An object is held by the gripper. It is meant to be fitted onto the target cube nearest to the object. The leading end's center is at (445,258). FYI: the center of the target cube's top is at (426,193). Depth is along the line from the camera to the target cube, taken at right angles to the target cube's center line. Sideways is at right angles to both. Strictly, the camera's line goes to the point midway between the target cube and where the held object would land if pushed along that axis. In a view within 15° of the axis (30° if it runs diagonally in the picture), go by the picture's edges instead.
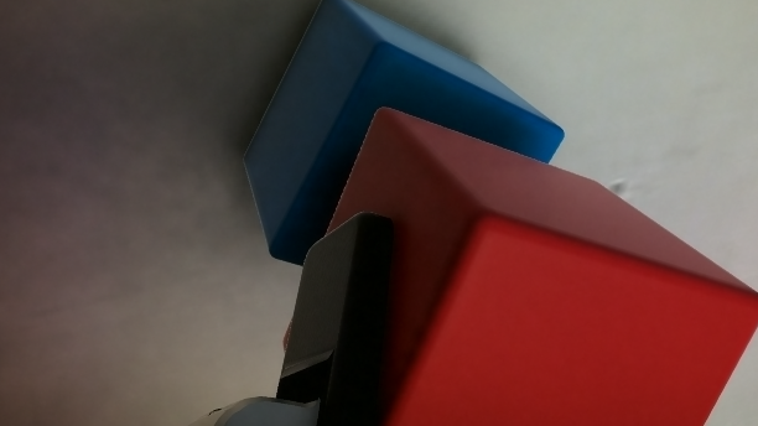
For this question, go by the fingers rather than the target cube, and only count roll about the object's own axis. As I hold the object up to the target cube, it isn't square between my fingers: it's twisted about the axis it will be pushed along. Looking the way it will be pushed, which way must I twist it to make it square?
Clockwise
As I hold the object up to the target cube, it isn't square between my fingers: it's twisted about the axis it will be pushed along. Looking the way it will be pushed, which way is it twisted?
Counterclockwise
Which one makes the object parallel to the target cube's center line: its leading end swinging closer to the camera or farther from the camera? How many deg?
6° closer
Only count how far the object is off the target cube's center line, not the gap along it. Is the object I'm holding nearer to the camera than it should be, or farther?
It's farther than it should be.
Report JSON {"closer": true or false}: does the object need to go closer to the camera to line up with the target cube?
{"closer": true}
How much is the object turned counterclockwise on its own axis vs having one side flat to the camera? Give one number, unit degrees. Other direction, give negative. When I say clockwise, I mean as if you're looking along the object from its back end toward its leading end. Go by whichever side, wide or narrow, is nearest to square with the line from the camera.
34
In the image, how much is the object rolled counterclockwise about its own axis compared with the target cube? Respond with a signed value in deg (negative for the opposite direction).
5
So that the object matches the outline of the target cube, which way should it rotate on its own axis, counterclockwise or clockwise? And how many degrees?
5° clockwise
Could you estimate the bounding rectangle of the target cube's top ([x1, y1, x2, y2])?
[266, 41, 570, 314]
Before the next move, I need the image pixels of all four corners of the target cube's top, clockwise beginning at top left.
(382,41), (570,134), (460,314), (266,259)
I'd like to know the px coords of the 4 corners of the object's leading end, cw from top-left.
(376,101), (598,180), (500,384), (278,342)
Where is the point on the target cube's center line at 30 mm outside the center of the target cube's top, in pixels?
(482,270)
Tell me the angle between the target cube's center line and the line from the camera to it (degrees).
34
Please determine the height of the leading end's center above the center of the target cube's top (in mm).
17.3
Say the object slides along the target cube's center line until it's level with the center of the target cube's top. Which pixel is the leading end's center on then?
(416,215)
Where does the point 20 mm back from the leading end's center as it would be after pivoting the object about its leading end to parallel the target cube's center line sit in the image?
(486,319)
